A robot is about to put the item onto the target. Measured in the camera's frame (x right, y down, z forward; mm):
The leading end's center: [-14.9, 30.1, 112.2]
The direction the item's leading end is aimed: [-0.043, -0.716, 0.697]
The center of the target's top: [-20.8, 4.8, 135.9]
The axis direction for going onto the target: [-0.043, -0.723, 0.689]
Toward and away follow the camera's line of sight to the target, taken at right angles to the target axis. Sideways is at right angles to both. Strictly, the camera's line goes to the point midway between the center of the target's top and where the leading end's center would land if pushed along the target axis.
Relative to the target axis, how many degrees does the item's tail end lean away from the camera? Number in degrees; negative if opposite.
-1
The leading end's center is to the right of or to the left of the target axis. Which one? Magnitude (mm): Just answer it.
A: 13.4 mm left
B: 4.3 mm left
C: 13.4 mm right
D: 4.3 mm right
D
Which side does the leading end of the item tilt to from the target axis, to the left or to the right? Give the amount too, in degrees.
0°
